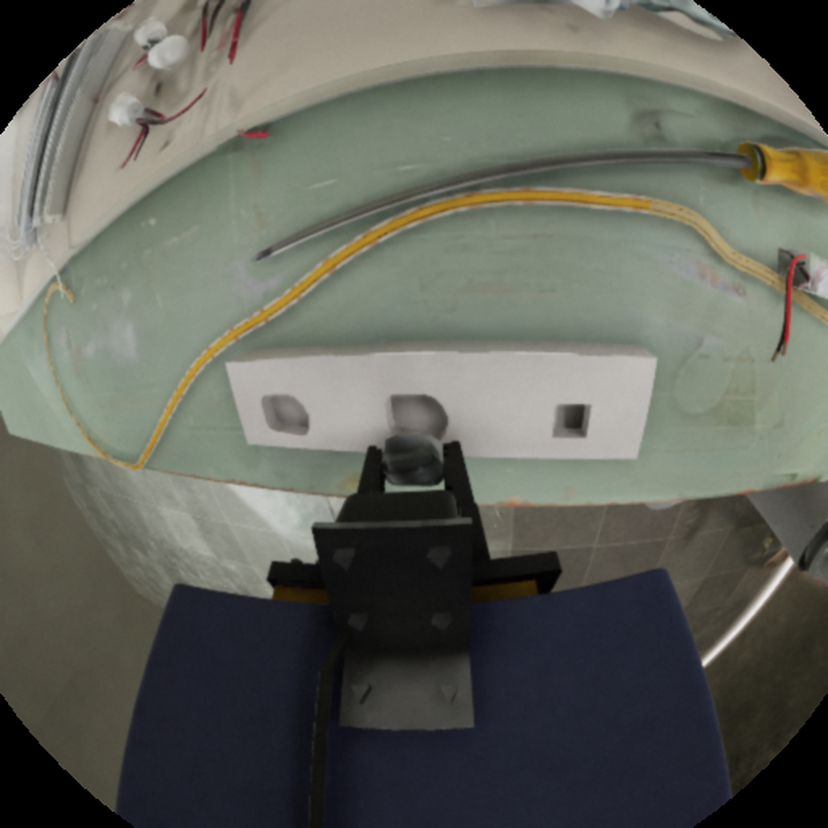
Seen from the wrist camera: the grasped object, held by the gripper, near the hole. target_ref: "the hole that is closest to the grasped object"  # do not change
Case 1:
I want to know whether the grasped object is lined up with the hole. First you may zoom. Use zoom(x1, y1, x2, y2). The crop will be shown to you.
zoom(350, 330, 530, 510)
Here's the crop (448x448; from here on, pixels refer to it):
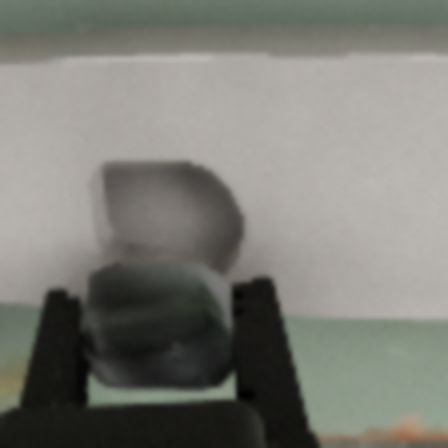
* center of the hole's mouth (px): (167, 221)
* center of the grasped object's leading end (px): (163, 301)
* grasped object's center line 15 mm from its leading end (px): (164, 360)
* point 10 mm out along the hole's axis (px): (155, 247)
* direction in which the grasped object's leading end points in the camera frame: [0.00, -0.57, 0.82]
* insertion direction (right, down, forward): [0.20, -0.43, 0.88]
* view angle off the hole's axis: 28.9°
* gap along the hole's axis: 0.52 cm
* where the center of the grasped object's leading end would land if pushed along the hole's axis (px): (169, 287)
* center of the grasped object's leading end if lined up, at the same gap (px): (161, 234)
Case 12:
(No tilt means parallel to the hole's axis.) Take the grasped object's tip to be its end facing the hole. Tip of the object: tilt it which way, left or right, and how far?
13.7° to the right
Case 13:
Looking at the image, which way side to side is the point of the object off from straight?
Left
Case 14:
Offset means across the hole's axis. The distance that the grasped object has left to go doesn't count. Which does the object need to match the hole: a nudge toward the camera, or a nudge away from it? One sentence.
It needs a nudge toward the camera.
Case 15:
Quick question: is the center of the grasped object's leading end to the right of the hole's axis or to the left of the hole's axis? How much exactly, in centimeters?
right, 0.49 cm
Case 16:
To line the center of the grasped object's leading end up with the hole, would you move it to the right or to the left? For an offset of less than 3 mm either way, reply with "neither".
left
